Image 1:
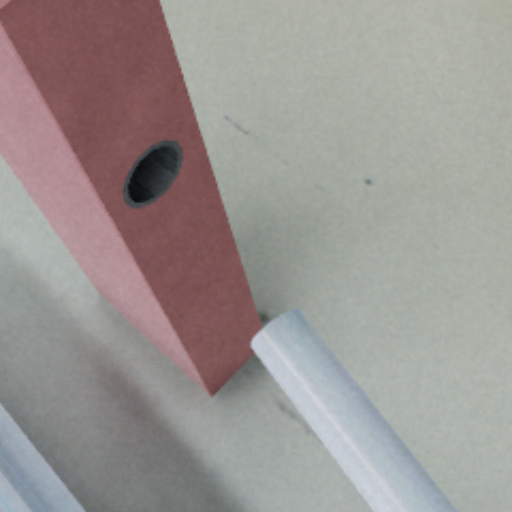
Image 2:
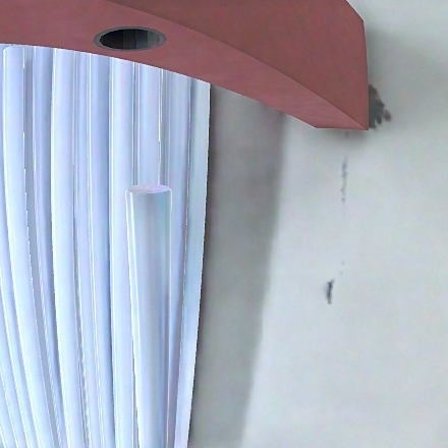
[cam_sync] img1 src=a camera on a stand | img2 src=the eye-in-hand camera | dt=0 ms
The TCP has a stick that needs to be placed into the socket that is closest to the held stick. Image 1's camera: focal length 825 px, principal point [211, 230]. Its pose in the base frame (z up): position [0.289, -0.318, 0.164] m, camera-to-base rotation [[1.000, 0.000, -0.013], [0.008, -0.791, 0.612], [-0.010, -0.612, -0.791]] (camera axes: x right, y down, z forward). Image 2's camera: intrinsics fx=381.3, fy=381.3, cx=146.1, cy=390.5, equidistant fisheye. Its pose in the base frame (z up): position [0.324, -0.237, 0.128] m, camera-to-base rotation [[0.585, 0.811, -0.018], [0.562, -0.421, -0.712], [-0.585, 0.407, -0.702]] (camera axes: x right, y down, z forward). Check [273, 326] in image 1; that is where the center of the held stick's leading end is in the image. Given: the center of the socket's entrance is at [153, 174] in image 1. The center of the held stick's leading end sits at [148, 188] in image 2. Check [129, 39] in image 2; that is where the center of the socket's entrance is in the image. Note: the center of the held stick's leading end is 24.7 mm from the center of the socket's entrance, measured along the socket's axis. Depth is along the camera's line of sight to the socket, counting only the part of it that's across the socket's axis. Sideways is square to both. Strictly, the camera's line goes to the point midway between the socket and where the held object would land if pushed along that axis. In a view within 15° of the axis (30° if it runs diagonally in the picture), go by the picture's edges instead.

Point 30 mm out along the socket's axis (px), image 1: [323, 309]
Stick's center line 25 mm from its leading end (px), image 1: [402, 494]
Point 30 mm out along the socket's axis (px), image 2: [133, 221]
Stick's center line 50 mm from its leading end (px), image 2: [152, 398]
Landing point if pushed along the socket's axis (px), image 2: [146, 54]
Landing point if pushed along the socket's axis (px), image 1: [144, 218]
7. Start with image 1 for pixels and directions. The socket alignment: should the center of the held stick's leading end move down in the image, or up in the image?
Up
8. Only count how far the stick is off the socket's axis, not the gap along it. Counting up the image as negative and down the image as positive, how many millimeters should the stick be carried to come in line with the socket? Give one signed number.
-5.4 mm
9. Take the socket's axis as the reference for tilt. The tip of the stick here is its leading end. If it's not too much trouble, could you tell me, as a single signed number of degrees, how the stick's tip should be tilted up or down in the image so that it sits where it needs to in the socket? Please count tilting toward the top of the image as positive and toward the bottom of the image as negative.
-13°
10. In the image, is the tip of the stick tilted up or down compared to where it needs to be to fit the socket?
up
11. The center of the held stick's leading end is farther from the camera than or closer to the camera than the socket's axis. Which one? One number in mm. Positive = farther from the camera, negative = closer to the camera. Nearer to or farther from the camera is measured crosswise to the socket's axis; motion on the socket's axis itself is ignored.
+5.5
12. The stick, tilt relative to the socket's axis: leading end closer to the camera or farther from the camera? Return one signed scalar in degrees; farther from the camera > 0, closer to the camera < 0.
-7
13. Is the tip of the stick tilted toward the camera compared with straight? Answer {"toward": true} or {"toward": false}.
{"toward": true}
